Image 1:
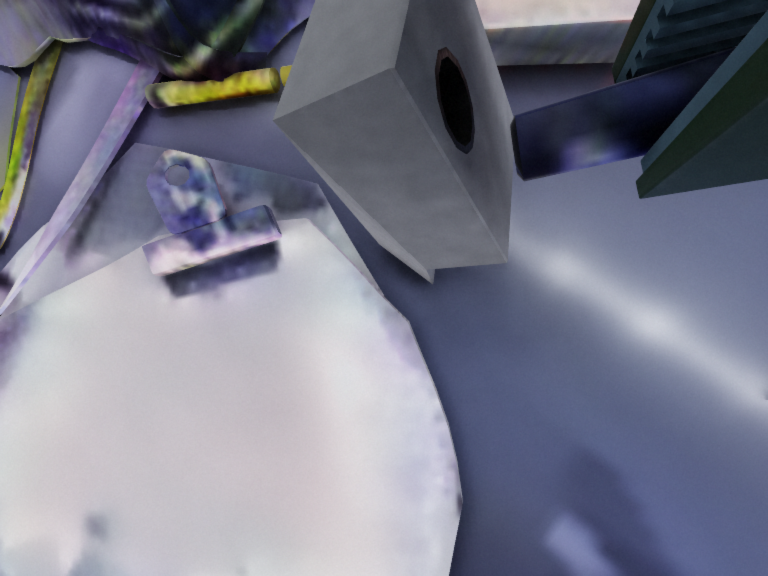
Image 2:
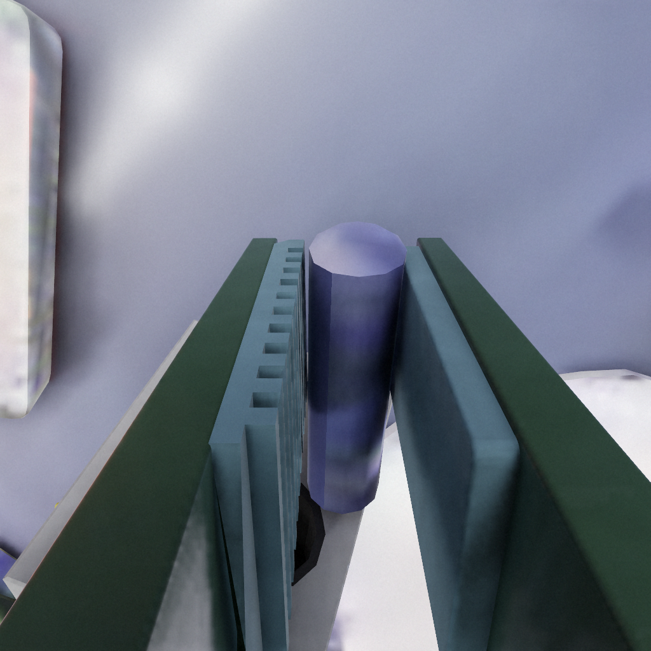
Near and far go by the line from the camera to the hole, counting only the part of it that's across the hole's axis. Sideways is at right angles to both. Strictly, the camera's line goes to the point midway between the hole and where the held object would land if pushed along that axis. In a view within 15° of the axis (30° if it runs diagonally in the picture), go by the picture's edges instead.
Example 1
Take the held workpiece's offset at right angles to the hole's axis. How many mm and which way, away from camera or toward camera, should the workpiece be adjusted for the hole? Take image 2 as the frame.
4.2 mm toward the camera.

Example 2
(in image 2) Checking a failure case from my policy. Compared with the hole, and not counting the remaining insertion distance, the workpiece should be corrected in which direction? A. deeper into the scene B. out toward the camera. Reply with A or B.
B

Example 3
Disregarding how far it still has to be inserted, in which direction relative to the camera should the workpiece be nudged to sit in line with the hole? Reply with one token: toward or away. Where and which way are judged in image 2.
toward

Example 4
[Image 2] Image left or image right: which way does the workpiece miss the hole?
Image right

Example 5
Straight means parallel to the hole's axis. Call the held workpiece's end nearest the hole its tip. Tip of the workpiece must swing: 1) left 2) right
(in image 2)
1

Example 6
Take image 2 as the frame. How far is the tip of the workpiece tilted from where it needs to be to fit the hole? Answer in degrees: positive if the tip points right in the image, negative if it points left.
+6°

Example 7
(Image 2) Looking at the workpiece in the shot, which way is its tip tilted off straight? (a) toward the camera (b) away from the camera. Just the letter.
a
